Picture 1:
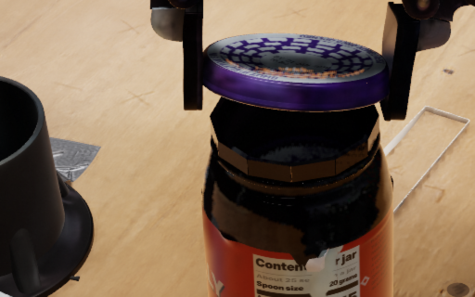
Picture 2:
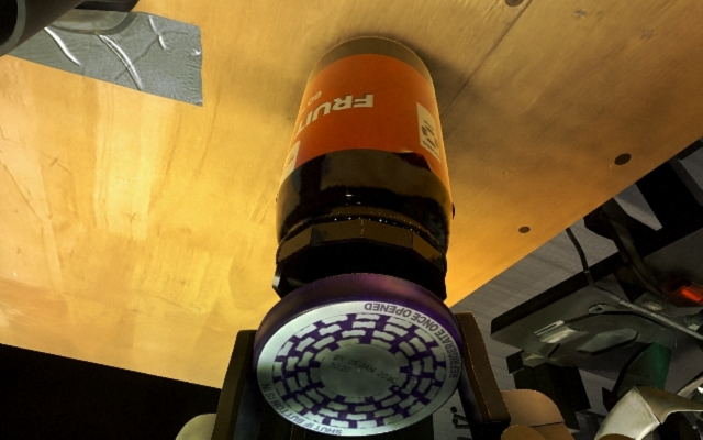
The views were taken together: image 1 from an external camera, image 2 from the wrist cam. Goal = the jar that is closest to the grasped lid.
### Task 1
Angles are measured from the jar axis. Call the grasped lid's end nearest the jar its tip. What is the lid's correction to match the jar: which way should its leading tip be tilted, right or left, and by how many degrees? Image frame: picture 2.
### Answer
Right, 5 degrees

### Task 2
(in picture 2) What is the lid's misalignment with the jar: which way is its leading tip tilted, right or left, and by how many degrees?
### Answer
Left, 5 degrees

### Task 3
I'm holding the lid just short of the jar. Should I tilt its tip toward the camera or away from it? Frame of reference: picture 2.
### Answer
Toward the camera.

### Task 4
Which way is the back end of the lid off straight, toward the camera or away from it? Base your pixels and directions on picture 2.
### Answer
Toward the camera, by 18°.

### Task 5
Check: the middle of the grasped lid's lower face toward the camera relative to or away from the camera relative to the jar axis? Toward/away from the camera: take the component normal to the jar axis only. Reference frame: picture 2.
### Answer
Away

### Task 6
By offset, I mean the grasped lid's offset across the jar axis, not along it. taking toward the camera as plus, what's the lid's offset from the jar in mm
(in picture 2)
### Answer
-6.5 mm
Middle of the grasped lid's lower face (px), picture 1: (294, 82)
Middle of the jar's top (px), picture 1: (294, 115)
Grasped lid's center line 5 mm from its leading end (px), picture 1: (295, 68)
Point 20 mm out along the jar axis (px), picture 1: (292, 68)
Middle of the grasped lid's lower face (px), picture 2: (358, 352)
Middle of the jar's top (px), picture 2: (359, 292)
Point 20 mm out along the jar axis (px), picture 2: (355, 348)
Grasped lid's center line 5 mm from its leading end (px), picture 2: (359, 365)
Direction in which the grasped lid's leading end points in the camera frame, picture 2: [-0.03, -0.51, 0.86]
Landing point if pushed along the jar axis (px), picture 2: (360, 302)
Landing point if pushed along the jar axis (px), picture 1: (296, 125)

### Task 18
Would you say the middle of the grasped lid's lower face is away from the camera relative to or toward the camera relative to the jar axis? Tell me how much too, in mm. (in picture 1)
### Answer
6.6 mm toward

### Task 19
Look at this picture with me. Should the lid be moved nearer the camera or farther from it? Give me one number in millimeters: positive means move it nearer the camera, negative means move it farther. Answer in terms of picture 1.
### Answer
-6.6 mm
